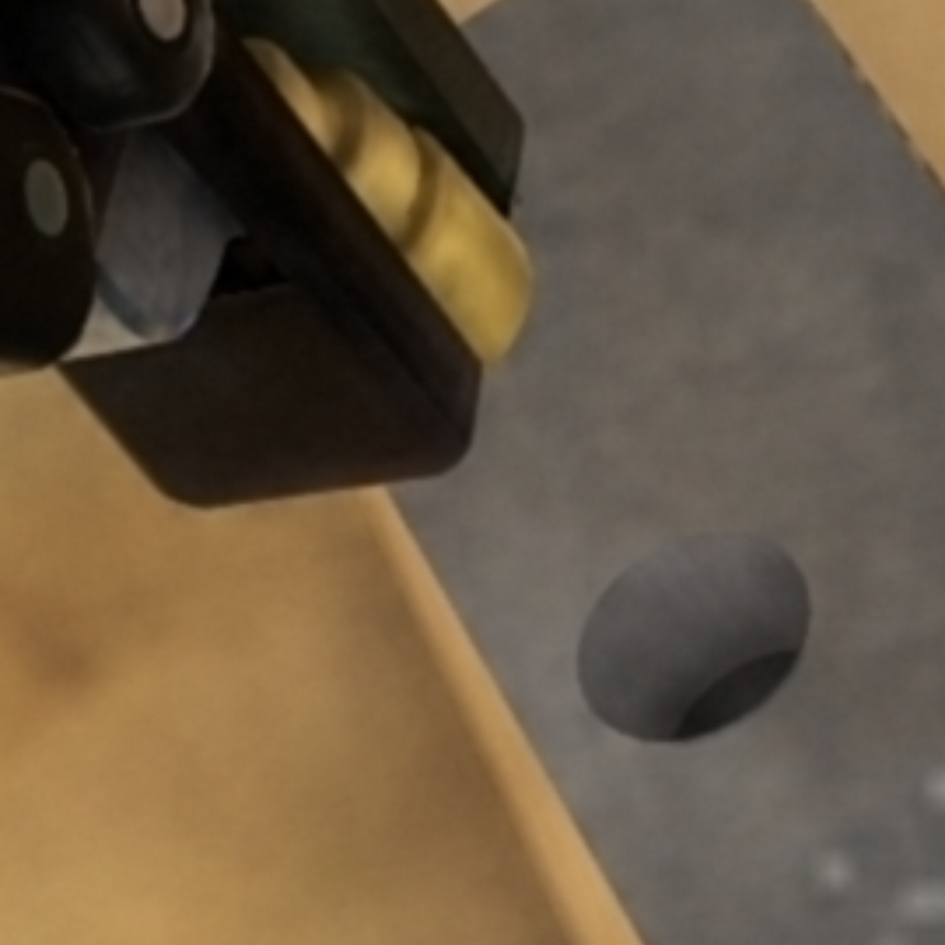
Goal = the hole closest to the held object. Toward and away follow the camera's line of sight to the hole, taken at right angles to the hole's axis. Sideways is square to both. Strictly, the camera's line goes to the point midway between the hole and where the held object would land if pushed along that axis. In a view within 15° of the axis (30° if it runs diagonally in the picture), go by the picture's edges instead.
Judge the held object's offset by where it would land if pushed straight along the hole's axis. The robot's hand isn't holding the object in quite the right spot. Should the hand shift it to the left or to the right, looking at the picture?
It should shift it to the right.

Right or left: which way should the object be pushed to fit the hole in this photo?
It should be pushed to the right.

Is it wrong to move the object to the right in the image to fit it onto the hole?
No

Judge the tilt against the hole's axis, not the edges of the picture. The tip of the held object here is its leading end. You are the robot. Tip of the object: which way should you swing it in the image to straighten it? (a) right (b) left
b

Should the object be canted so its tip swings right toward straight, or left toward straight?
Left

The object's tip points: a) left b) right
b

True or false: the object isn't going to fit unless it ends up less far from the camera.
True

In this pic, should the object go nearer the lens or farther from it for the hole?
Nearer

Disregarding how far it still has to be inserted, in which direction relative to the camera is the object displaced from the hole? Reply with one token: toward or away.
away

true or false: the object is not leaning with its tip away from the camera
true

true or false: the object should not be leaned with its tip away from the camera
false
